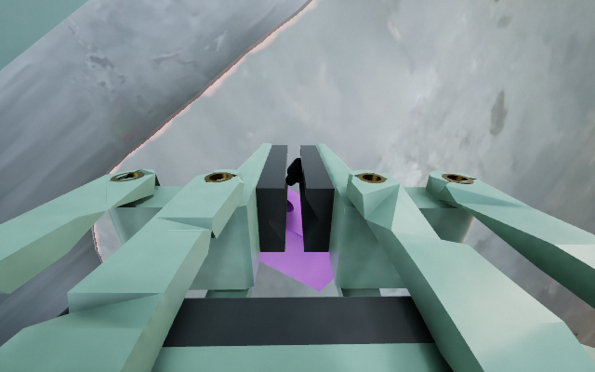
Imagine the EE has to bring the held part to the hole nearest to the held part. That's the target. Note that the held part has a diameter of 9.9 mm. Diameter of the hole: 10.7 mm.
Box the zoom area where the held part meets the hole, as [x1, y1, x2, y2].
[240, 140, 340, 240]
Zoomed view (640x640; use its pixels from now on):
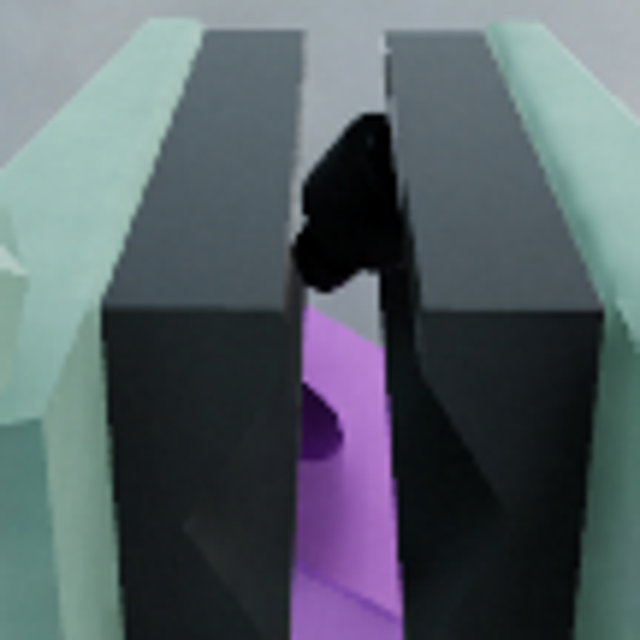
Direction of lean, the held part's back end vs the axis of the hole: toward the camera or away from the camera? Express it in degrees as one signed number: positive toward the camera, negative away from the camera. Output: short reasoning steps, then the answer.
If it were straight, the held part would be seen about 62° from end-on
It's seen about 44° from end-on
Its back end leans 62 - 44 = 18° toward the camera, so its leading end points away from the camera
Answer: 18
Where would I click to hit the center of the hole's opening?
(288, 412)
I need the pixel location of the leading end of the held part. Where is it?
(314, 267)
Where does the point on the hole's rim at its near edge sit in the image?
(268, 444)
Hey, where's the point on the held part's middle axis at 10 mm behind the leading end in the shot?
(377, 197)
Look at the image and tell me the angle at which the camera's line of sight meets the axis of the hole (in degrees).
57
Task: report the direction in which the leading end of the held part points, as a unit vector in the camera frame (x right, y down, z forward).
[-0.49, 0.50, 0.71]
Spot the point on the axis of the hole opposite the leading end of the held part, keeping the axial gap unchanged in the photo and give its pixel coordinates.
(364, 301)
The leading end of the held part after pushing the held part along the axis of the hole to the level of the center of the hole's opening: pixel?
(239, 380)
